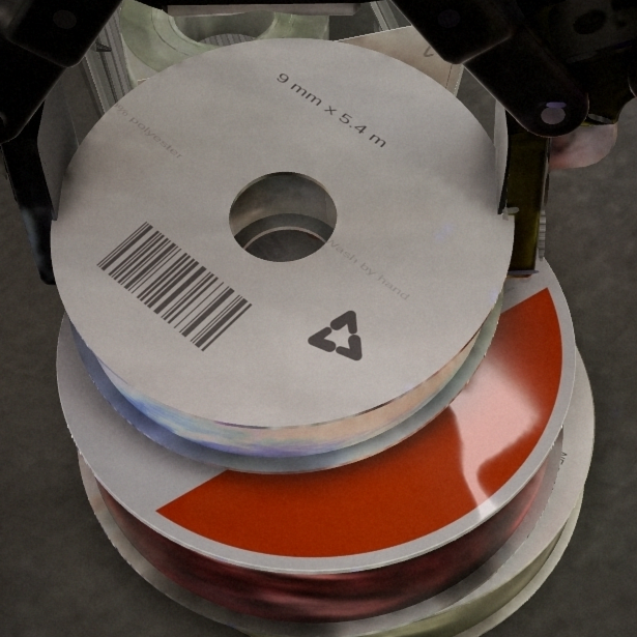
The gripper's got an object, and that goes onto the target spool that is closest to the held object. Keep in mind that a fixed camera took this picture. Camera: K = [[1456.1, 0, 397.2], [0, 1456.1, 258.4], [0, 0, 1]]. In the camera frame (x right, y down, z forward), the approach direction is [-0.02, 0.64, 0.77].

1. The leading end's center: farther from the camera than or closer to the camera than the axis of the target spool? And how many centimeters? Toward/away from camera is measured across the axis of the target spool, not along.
Farther, 0.87 cm

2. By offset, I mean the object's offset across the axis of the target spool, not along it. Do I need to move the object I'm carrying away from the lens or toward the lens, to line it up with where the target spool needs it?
I need to move it toward the lens.

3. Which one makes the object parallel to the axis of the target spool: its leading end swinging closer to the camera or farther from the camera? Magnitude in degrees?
Closer, 8°

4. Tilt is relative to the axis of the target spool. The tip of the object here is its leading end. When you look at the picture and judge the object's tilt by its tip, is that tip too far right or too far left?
The tip is too far right.

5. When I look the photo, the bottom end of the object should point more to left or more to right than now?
left
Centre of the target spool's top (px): x=318, y=335
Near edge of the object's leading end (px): x=295, y=474
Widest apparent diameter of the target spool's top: 520 px
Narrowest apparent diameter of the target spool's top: 418 px
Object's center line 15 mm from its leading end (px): x=281, y=229
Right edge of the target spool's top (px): x=575, y=324
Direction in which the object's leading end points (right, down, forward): [0.00, 0.53, 0.85]
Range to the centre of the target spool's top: 27.9 cm
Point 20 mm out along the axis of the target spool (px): x=316, y=269
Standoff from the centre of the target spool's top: 0.88 cm
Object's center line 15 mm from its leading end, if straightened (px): x=283, y=220
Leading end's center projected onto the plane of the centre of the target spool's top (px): x=288, y=301
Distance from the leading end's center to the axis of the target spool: 1.03 cm
